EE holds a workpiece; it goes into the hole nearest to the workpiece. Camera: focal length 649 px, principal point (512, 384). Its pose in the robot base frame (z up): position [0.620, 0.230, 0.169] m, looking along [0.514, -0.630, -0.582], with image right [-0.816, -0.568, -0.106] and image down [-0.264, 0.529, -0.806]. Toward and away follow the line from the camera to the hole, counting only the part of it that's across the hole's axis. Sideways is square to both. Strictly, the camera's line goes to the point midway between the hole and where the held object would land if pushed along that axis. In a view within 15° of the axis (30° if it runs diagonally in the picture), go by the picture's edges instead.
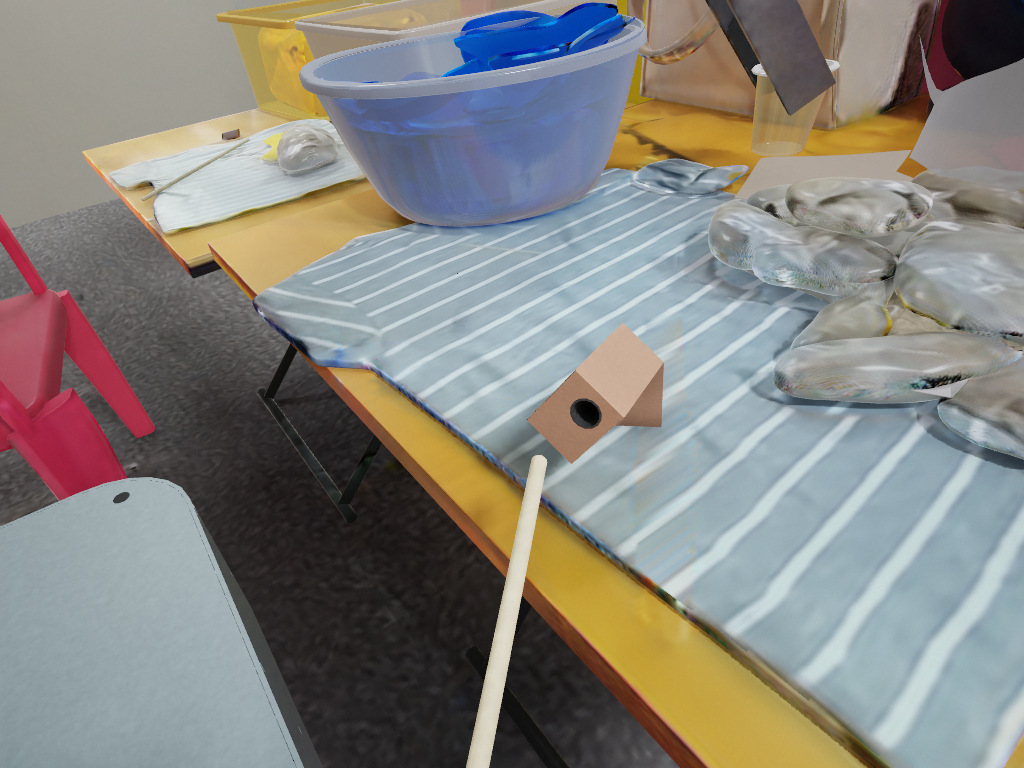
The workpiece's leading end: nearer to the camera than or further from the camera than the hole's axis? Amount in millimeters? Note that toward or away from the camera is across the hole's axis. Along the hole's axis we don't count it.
further, 10 mm
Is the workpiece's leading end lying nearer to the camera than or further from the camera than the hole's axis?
further
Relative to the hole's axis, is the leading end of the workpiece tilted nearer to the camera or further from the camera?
nearer
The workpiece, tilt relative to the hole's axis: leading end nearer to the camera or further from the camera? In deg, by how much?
nearer, 10°
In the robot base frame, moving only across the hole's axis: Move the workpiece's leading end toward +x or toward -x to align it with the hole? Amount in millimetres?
-x, 7 mm
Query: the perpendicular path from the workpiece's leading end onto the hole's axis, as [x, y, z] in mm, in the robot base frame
[-6.6, -2.6, 6.9]
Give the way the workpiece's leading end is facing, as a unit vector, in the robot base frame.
[0.39, -0.91, 0.14]
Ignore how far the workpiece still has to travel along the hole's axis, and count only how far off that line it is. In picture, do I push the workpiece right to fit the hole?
Yes
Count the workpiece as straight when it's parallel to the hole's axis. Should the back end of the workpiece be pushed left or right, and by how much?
Left, 23°
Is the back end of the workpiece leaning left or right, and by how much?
Right, 23°
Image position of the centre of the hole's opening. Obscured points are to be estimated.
(585, 413)
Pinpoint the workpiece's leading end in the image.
(539, 457)
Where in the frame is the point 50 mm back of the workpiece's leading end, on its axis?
(507, 620)
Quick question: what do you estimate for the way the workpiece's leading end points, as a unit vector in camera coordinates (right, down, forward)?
[0.19, -0.70, 0.69]
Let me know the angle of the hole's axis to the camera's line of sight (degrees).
33°
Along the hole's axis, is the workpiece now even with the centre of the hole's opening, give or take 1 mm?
no
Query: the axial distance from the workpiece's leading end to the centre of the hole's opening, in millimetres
19 mm
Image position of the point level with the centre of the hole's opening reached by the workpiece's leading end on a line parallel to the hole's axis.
(564, 429)
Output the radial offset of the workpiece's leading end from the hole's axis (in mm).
10 mm
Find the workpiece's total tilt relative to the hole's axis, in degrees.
25°
